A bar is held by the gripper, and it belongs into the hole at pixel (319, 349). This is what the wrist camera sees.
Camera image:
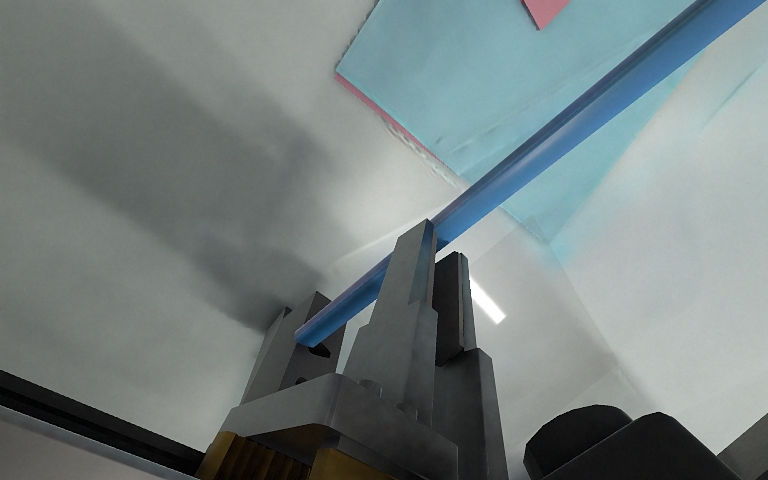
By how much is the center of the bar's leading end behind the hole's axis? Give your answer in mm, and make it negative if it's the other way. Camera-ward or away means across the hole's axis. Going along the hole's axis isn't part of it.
-7.8
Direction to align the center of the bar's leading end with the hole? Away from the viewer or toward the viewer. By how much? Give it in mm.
7.8 mm away
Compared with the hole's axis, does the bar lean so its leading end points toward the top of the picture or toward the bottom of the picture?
down
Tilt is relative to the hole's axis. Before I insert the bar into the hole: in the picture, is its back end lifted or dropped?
Lifted
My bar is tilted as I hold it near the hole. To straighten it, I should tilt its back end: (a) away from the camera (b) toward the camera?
b
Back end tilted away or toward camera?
away
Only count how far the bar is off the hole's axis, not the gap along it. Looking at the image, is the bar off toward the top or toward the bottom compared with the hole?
It's off toward the top of the image.
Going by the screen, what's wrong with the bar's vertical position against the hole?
It's high
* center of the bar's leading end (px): (304, 339)
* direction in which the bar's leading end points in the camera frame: [-0.71, 0.61, 0.35]
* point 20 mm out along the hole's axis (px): (342, 334)
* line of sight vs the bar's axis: 46 degrees
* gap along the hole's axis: 2.3 mm
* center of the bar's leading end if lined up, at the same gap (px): (322, 347)
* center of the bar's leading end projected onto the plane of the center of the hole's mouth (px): (301, 341)
